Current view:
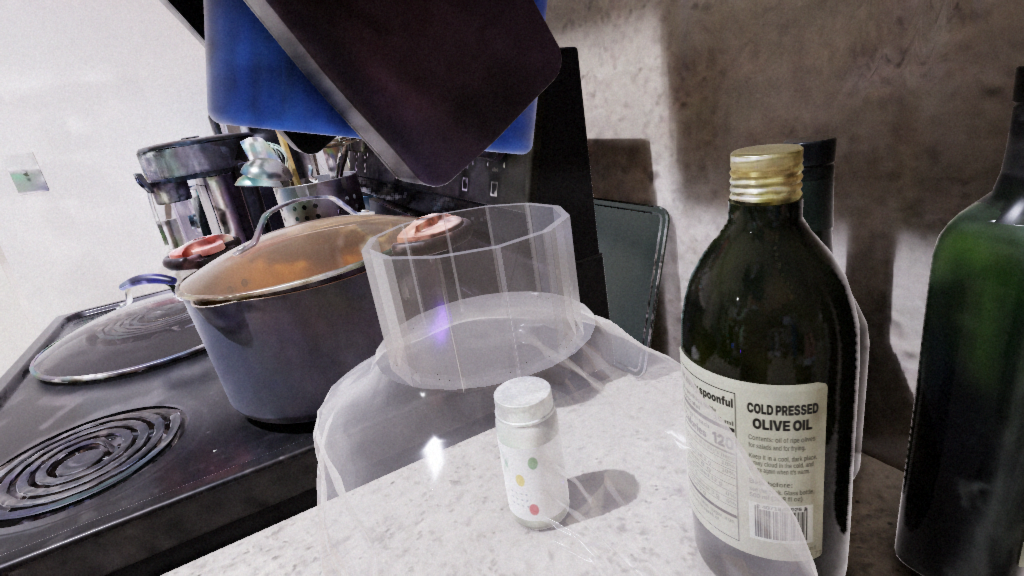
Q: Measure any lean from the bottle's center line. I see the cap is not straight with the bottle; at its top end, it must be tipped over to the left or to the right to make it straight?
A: It must be tipped to the left.
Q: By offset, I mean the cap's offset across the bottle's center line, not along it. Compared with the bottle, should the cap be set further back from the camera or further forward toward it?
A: Further back
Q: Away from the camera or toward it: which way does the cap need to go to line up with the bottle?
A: away
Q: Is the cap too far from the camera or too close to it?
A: Too close to the camera, by 14 mm.
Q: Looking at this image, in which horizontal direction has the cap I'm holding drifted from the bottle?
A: To the left.
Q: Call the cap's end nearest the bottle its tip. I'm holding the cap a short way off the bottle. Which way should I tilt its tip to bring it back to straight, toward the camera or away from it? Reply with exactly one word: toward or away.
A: away
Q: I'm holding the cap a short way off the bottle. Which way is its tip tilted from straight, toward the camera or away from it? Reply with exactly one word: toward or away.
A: toward
